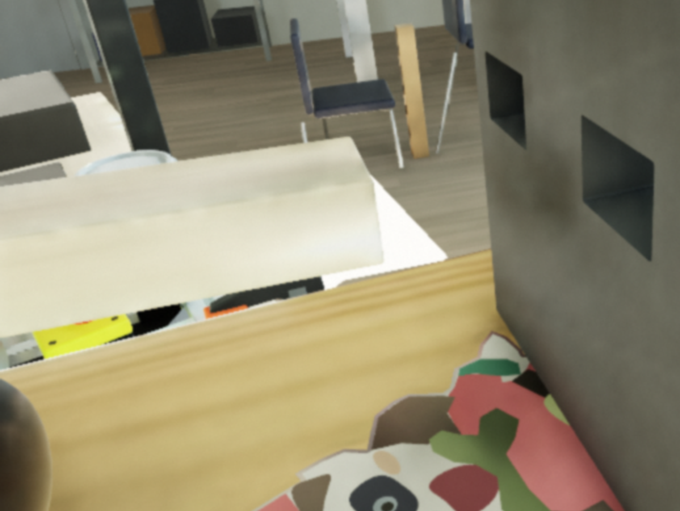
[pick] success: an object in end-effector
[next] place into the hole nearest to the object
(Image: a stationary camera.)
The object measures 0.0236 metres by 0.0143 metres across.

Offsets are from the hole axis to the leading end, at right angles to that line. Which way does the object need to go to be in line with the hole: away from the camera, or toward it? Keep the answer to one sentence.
It needs to go toward the camera.
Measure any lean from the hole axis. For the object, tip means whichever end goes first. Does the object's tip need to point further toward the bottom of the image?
No
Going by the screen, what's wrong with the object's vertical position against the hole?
It's high
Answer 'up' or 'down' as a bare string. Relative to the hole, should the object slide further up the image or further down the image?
down
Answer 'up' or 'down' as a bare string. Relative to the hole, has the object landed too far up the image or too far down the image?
up
